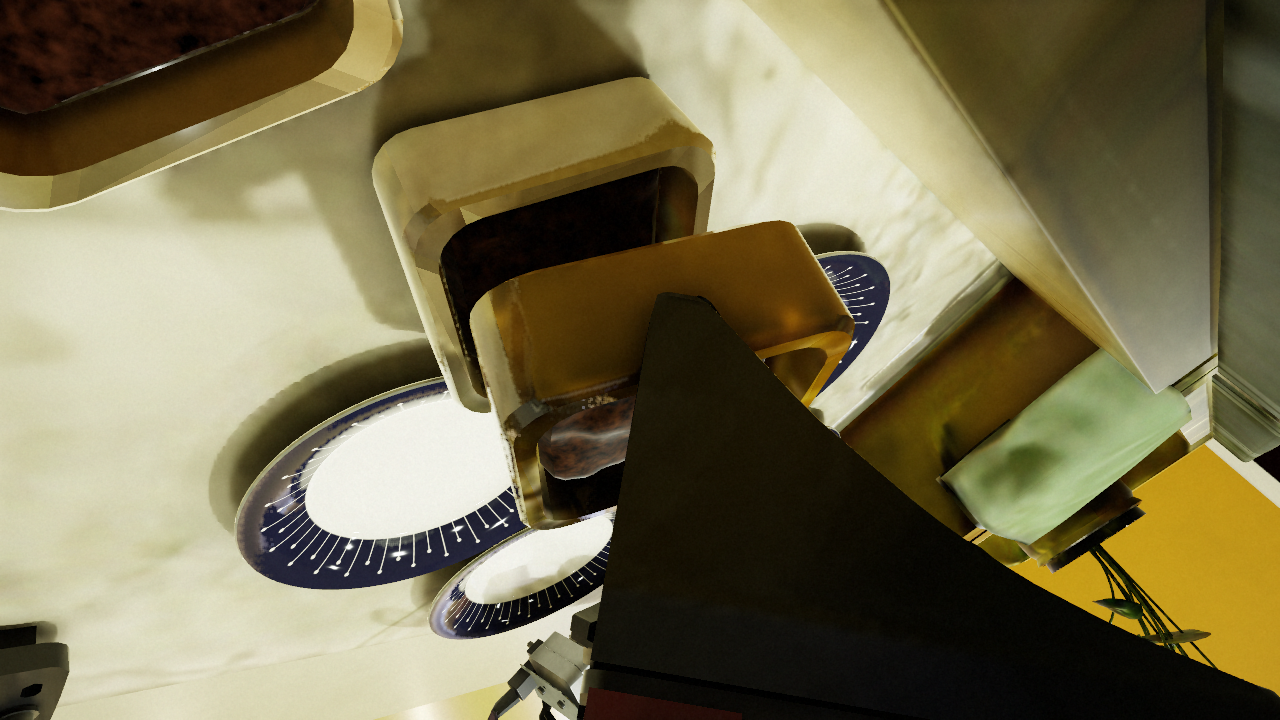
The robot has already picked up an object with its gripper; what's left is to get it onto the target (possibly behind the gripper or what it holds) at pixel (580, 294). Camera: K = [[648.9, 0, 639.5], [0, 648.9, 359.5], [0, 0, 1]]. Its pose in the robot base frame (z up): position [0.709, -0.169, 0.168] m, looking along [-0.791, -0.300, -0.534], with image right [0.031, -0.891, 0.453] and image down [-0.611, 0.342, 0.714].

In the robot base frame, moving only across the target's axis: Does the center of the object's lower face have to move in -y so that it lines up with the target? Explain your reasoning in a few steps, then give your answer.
Move right ≈ -6.1 mm, along [0.34, -0.94, 0.00]
Move away from the camera ≈ -9.9 mm, along [-0.94, -0.34, 0.00]
y: -6.1 × -0.94 + -9.9 × -0.34 = 9.1 mm
Final answer: No

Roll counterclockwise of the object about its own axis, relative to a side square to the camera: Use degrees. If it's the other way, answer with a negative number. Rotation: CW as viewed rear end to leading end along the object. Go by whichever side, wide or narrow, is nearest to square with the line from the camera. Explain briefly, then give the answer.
Across its leading end, its midline runs from [490, 372] to [756, 303]
Square to the camera, that would run from [500, 390] to [760, 282]
So it's rolled about 16° clockwise
Final answer: -16

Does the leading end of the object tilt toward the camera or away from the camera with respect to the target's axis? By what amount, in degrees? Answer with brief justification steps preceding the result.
If it were straight, the object would be seen about 56° from end-on
It's seen about 61° from end-on
Its rear end leans 61 - 56 = 5° away from the camera, so its leading end points toward the camera
Final answer: 5 degrees toward

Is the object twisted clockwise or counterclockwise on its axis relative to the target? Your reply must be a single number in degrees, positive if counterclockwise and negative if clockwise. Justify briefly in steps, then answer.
Across its leading end, its midline runs from [490, 372] to [756, 303]
Matched to the target, that would run from [490, 372] to [756, 303]
So it's rolled about 0°
Final answer: 0

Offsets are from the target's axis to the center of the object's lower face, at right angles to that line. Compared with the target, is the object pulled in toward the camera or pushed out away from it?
Pushed out

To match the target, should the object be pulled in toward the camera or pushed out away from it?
Pulled in

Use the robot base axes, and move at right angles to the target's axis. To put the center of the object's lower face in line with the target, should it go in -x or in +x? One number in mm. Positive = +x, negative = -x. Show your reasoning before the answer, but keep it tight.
Move right ≈ -6.1 mm, along [0.34, -0.94, 0.00]
Move away from the camera ≈ -9.9 mm, along [-0.94, -0.34, 0.00]
x: -6.1 × 0.34 + -9.9 × -0.94 = 7.2 mm
Final answer: +7.2

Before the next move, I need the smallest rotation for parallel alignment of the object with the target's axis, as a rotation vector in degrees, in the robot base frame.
[7, 8, 0]

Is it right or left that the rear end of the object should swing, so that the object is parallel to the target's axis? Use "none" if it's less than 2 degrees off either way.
Right

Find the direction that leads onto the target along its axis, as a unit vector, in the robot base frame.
[0.00, 0.00, -1.00]

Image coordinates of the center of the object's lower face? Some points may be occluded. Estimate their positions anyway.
[630, 336]

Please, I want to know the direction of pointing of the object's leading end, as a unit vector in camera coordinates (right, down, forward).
[-0.34, -0.82, 0.46]

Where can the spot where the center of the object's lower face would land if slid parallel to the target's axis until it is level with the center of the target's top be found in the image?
[607, 301]

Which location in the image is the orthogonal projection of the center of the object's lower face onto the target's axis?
[603, 330]
